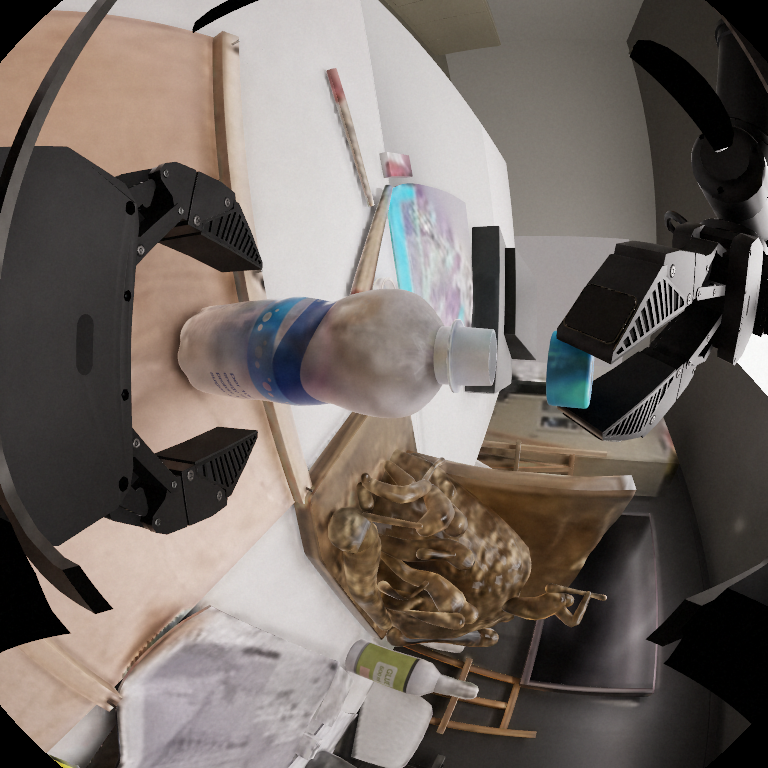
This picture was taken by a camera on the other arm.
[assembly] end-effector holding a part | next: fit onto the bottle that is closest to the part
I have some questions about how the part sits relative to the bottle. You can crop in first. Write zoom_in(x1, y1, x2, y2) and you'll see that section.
zoom_in(480, 290, 640, 450)
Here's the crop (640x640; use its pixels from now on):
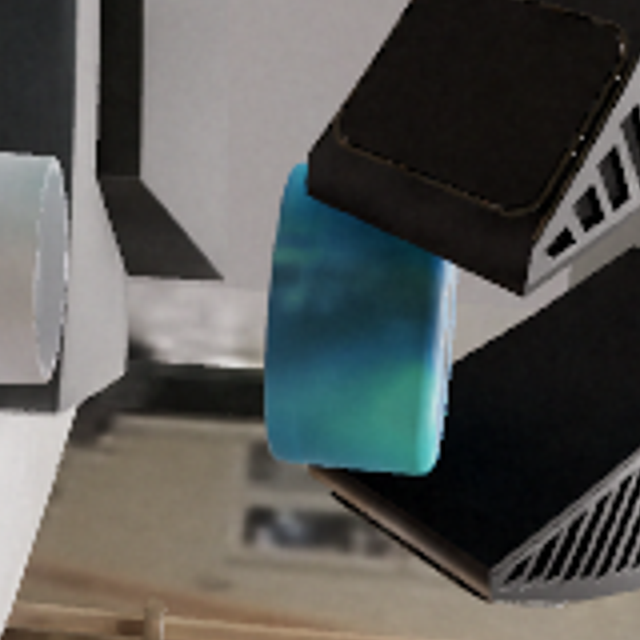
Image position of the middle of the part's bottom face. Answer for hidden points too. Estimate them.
(291, 311)
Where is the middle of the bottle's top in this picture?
(51, 270)
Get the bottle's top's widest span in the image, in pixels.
228
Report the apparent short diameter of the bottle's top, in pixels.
32
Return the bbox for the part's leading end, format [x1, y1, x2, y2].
[263, 162, 313, 459]
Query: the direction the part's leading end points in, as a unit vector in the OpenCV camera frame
[-0.80, -0.10, 0.59]
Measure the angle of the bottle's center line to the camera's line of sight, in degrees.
82
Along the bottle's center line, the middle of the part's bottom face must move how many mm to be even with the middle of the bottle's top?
26.6 mm
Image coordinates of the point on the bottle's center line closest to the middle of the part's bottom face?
(291, 283)
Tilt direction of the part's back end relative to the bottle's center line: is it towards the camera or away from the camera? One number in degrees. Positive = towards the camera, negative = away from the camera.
11
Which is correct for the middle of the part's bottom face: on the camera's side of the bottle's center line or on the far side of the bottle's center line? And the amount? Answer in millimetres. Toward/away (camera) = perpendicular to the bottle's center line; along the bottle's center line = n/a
Can't tell exactly from this view: probably between 14.0 mm to the camera's side and 1.0 mm to the camera's side. I'd look again from closer, or from another side.
